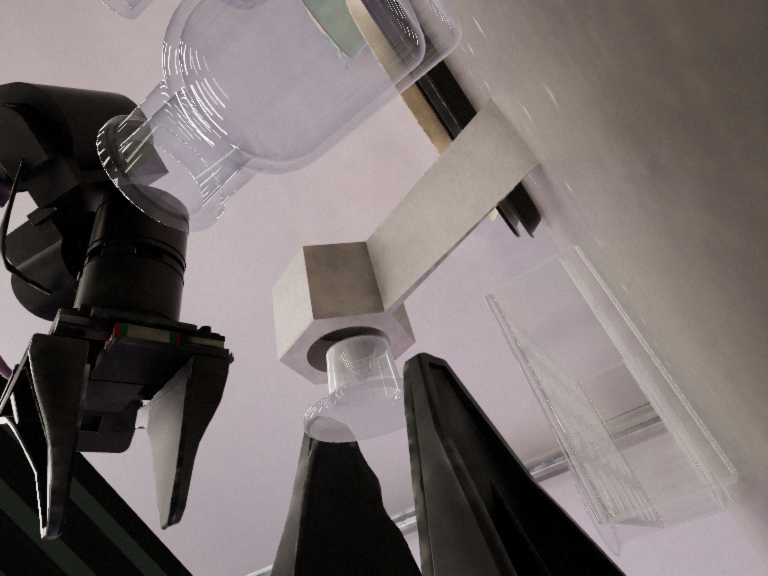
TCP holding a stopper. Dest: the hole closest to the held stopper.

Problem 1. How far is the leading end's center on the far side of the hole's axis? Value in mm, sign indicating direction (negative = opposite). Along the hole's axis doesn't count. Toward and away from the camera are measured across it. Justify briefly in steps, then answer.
Leading end at [357, 350], hole at [349, 351]
Gap along the axis ≈ 3.1 mm
Pushed straight in, it lands at [355, 342]
Its miss has a component of 7.1 px to the near side
Scale that way ≈ 1.64 px/mm
Offset = 7.1 / 1.64 = 4.3 mm
Answer: -4.3
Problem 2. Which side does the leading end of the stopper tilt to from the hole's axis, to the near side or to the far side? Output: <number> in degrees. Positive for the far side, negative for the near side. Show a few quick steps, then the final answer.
If it were straight, the stopper would be seen about 59° from end-on
It's seen about 64° from end-on
Its rear end leans 64 - 59 = 5° to the far side, so its leading end points to the near side
Answer: -5
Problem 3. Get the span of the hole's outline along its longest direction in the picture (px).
85 px
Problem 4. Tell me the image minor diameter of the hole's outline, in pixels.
44 px
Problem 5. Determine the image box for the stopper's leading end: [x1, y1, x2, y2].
[326, 334, 388, 365]
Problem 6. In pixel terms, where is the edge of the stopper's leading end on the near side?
[354, 335]
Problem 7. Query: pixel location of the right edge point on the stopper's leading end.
[388, 344]
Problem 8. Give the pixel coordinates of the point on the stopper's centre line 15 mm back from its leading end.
[367, 395]
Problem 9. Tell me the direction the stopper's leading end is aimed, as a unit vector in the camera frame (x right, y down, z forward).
[-0.22, -0.80, 0.55]
